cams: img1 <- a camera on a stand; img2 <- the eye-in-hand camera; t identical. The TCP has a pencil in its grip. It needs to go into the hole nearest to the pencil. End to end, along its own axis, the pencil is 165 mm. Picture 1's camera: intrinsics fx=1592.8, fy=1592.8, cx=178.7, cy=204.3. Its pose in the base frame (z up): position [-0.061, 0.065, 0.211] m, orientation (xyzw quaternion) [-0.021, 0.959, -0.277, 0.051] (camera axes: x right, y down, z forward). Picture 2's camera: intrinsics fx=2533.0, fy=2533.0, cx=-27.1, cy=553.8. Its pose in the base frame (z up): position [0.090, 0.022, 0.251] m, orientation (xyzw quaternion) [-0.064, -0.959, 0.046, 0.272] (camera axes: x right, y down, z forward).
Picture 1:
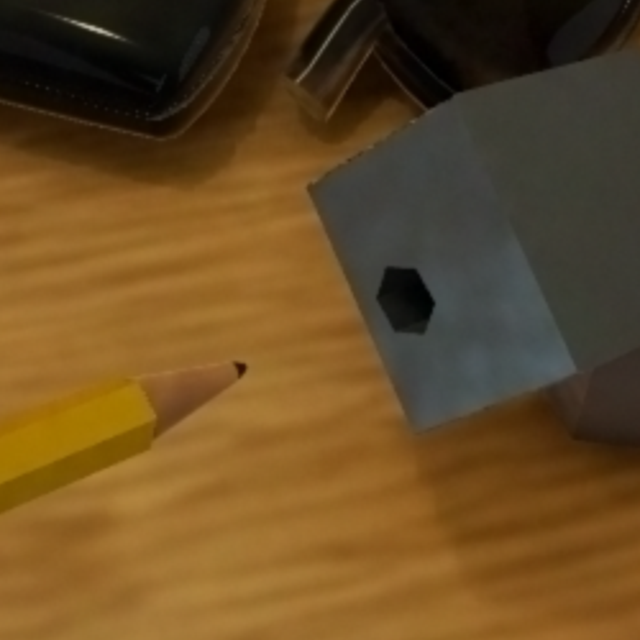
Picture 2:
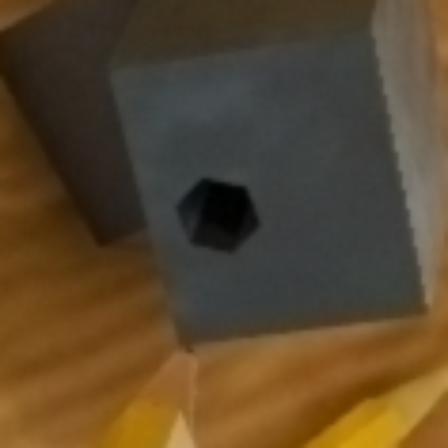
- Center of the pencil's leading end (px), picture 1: (245, 366)
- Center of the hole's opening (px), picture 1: (405, 300)
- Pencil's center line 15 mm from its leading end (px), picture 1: (127, 415)
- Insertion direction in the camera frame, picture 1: [0.75, -0.21, 0.63]
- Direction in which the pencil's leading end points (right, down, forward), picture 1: [0.77, -0.24, 0.59]
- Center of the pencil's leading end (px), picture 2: (188, 349)
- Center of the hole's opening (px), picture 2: (217, 215)
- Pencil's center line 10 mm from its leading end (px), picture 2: (164, 408)
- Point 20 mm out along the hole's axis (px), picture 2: (183, 313)
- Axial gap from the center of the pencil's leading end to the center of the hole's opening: 26 mm
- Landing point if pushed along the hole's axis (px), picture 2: (232, 220)
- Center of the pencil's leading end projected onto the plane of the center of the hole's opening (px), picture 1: (415, 302)
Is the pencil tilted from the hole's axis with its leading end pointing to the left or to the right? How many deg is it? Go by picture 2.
2° right
